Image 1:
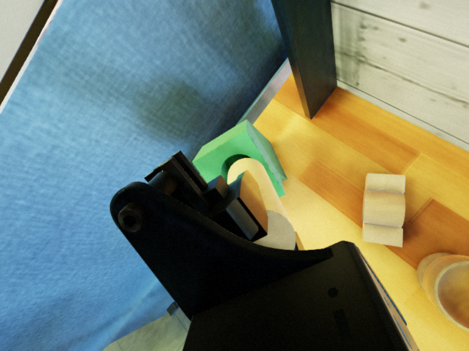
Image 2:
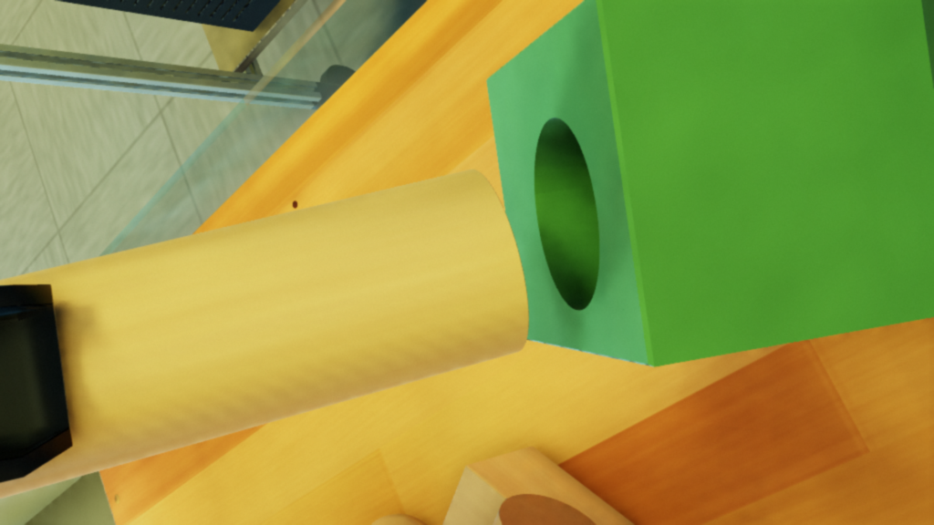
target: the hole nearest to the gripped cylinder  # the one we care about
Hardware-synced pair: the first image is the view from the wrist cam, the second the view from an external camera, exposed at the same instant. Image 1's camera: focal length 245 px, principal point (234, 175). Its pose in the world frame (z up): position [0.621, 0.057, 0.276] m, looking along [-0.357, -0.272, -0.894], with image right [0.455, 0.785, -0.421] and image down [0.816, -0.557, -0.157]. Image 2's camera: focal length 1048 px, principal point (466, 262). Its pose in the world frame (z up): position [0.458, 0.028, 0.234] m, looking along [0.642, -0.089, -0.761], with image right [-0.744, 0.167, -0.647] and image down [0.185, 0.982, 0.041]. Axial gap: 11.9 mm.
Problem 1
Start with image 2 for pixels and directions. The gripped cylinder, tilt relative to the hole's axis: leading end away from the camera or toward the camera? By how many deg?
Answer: 2° away
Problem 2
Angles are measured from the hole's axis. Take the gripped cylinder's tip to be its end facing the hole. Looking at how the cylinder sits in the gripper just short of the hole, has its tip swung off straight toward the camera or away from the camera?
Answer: Its tip has swung 2° away from the camera.
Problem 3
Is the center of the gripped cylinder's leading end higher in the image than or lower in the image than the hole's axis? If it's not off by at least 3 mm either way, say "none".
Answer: lower
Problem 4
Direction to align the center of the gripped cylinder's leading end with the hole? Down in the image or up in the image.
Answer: up
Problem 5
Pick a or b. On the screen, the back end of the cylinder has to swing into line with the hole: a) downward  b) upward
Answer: b
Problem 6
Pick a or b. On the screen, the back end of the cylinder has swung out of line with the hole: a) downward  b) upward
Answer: a
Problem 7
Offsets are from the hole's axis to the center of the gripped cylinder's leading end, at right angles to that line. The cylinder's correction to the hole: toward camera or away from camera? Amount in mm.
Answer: Toward camera, 2.3 mm.
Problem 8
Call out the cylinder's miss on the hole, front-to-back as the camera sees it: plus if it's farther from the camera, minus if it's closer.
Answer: +2.3 mm
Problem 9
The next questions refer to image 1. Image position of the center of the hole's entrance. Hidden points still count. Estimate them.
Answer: (239, 172)
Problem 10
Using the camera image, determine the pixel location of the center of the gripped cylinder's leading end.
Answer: (247, 176)
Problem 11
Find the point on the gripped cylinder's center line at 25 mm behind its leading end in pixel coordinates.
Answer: (249, 188)
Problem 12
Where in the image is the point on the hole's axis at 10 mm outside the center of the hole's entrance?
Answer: (239, 176)
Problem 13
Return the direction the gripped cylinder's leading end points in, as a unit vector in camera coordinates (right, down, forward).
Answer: [-0.01, -0.29, 0.96]
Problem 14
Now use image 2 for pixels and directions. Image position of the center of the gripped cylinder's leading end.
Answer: (493, 260)
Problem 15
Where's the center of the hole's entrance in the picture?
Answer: (564, 214)
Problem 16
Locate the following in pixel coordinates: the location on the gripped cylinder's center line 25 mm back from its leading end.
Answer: (337, 301)
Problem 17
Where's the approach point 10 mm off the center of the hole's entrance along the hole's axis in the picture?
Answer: (502, 223)
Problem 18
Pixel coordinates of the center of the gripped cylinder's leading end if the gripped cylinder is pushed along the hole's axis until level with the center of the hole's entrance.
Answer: (564, 250)
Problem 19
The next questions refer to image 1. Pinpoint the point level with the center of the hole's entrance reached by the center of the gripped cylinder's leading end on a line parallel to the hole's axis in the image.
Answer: (247, 171)
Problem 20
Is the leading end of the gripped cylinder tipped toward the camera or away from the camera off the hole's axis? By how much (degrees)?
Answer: 5° away
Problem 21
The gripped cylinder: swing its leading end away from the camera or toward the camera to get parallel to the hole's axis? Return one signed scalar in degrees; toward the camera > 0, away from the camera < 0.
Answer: 5
